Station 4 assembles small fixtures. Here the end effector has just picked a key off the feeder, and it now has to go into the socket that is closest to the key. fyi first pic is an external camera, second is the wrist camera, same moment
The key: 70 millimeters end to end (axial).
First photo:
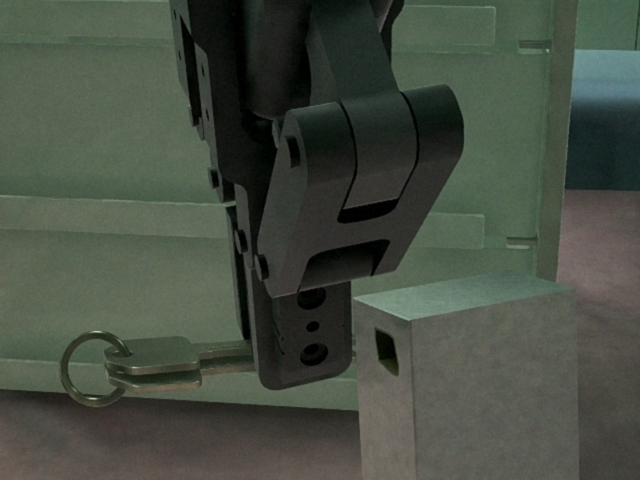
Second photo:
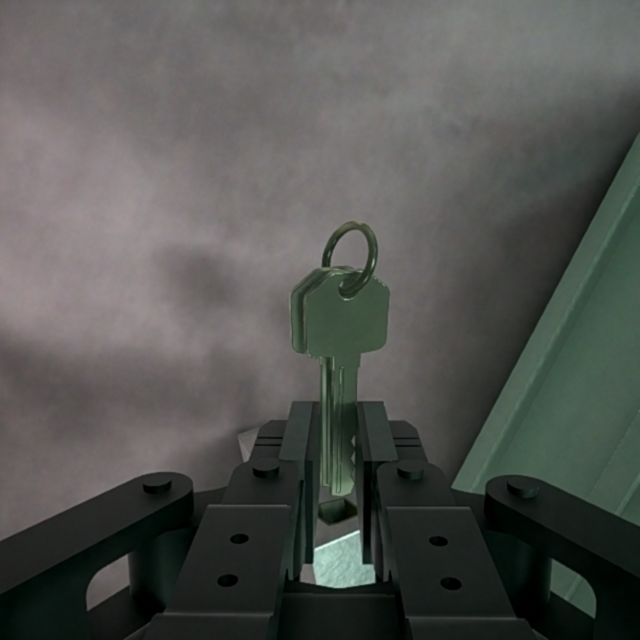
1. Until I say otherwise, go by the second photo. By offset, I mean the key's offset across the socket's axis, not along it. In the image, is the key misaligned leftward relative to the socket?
No
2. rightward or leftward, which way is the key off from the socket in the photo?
rightward
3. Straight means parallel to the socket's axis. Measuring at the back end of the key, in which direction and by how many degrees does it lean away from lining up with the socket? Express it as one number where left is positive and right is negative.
-9°
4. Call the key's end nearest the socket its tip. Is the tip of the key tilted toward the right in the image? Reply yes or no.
no
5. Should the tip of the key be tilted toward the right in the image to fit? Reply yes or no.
yes
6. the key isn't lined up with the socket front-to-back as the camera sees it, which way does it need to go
back, away from the camera
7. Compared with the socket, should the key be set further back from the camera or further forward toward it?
Further back
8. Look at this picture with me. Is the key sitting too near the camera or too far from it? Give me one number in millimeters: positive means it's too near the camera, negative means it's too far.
+2.5 mm
